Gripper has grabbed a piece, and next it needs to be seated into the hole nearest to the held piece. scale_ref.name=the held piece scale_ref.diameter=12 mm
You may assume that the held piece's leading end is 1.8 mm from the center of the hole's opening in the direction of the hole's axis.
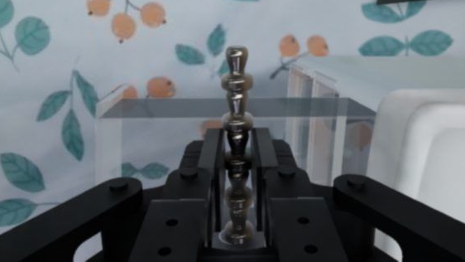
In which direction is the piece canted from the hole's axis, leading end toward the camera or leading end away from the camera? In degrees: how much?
Away, 6°

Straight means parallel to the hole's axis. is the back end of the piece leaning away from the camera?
no

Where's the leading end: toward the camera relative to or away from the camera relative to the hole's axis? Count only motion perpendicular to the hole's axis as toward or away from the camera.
Toward

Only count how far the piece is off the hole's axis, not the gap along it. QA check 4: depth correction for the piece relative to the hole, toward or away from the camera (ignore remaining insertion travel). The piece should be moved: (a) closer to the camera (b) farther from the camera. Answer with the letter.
b

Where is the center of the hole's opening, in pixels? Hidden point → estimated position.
[235, 235]

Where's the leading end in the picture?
[239, 238]

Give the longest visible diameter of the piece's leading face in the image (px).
29 px

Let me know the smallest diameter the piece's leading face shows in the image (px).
18 px

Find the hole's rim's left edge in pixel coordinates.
[220, 235]

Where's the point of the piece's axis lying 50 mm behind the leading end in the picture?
[237, 121]

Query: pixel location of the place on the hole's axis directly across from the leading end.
[235, 231]

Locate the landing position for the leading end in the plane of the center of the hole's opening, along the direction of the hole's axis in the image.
[239, 242]
